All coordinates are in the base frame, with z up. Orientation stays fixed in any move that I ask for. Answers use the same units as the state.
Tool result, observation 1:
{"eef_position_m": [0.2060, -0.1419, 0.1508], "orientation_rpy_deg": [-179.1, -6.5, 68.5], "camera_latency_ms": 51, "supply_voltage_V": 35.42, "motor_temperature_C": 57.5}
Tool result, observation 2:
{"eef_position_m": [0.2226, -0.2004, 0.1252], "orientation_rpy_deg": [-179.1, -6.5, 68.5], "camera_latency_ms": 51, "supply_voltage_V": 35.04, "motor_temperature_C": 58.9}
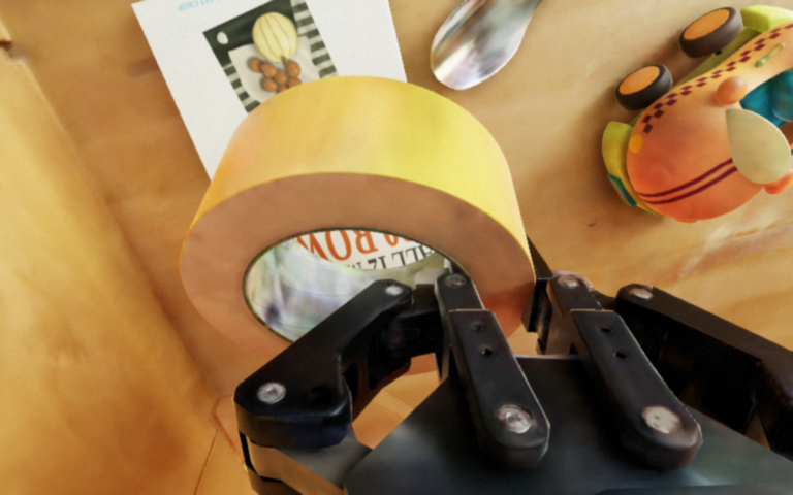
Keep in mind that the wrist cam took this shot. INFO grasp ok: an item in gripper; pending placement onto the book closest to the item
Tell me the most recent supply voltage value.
35.04 V
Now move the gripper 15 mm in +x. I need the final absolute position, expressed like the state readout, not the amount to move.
[0.2376, -0.2004, 0.1252]
